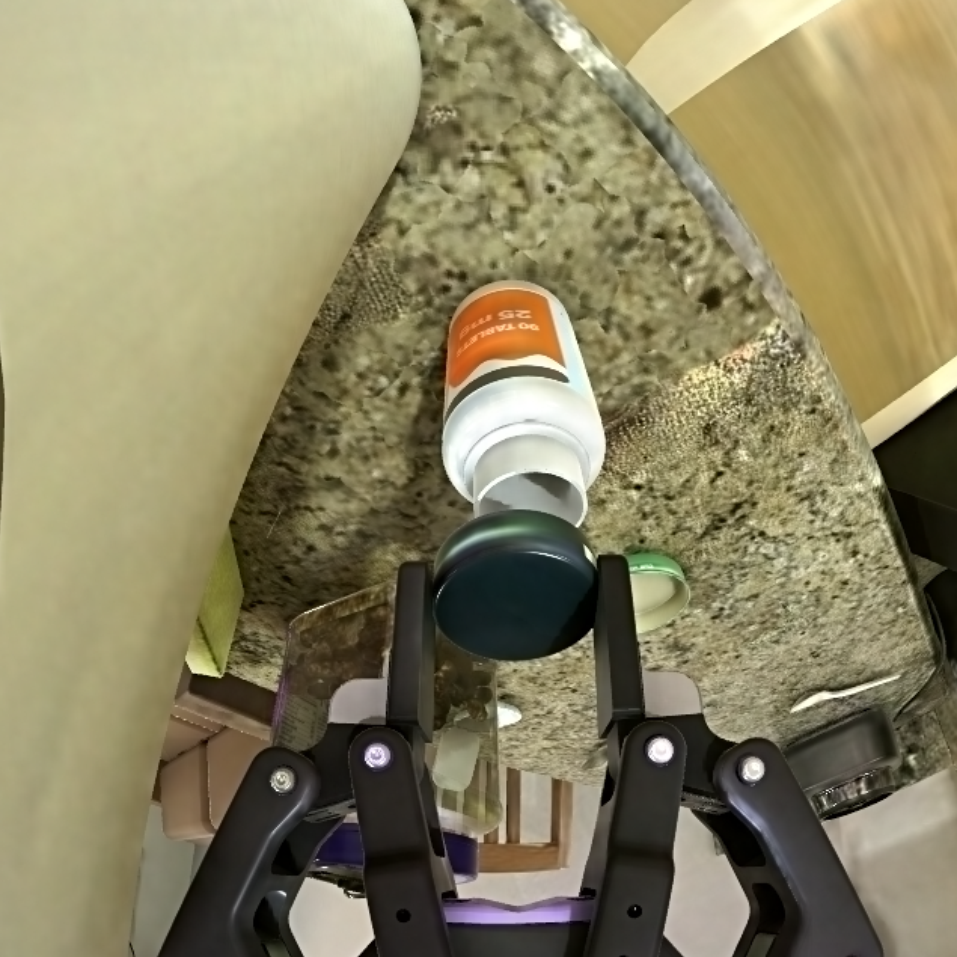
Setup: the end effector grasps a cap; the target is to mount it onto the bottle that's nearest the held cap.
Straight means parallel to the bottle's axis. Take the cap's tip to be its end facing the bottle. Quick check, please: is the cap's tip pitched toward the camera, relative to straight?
No

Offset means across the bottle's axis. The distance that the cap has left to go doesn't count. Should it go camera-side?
No.

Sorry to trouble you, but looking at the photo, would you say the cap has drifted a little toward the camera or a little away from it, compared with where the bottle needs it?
toward

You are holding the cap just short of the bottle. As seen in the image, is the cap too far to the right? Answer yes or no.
No
